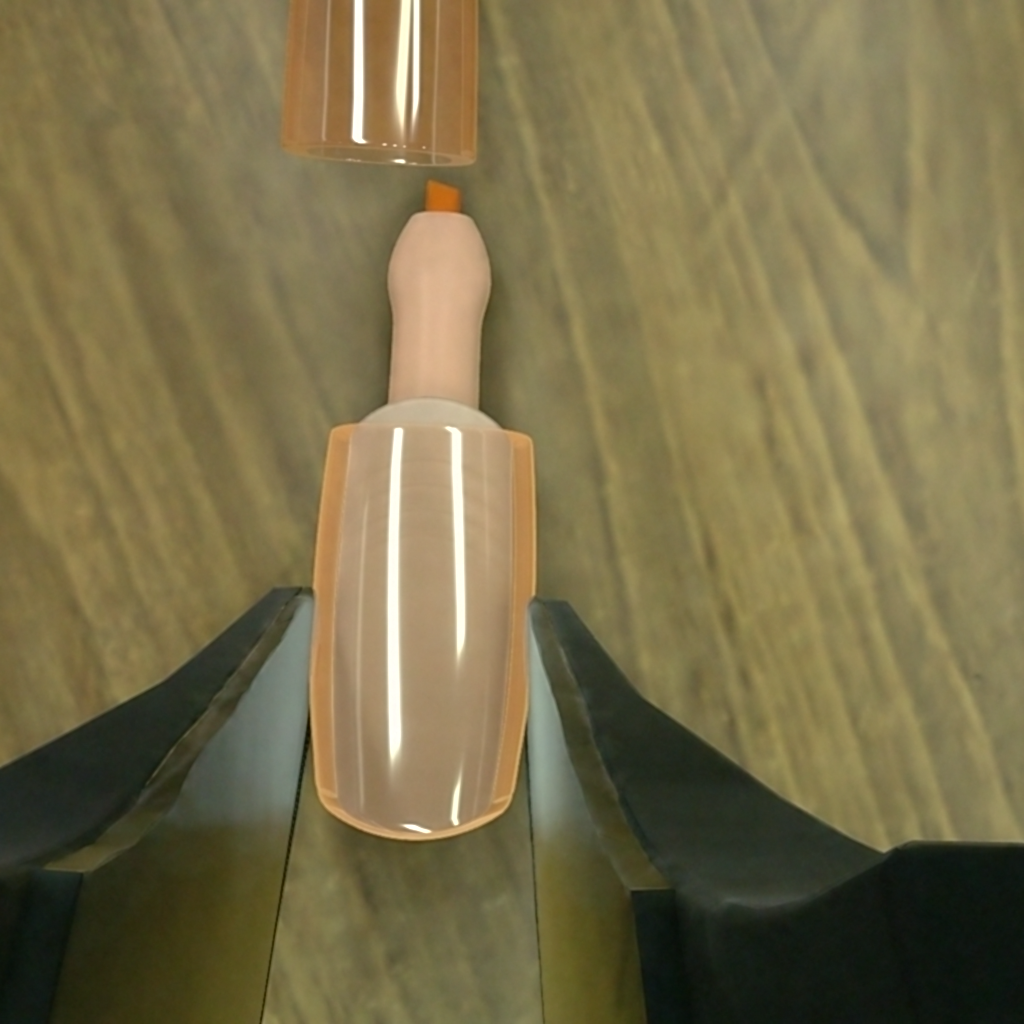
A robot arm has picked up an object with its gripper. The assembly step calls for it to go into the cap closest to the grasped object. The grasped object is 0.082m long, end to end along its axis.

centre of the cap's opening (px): x=378, y=155
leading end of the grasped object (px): x=443, y=181
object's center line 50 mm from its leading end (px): x=426, y=568
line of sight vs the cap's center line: 81.9°
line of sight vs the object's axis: 66.4°
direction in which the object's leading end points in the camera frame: [0.03, -0.99, 0.14]
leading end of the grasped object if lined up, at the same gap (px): x=377, y=179
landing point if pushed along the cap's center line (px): x=444, y=157

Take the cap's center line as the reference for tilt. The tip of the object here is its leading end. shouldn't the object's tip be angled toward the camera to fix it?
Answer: yes

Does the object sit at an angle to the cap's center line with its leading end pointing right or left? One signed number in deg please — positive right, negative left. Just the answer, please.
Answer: +0.5
